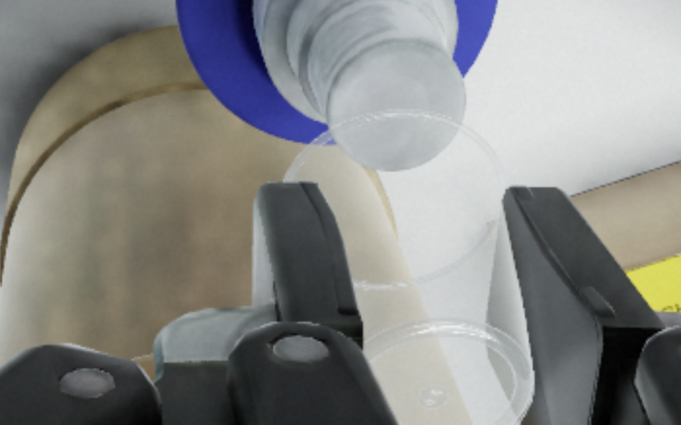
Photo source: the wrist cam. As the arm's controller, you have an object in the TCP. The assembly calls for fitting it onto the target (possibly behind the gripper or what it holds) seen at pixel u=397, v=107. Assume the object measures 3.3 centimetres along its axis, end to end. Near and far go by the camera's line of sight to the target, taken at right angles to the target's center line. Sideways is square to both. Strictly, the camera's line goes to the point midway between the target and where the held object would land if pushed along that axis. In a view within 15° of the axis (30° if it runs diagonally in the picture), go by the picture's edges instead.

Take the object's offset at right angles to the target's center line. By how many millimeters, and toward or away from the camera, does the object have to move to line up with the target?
8 mm toward the camera.

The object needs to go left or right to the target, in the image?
Right

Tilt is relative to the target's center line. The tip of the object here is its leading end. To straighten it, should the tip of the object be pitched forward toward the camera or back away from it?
The tip should be pitched back away from the camera.

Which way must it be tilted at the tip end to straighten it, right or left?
left

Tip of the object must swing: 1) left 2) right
1

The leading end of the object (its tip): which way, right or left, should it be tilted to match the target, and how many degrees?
Left, 7°
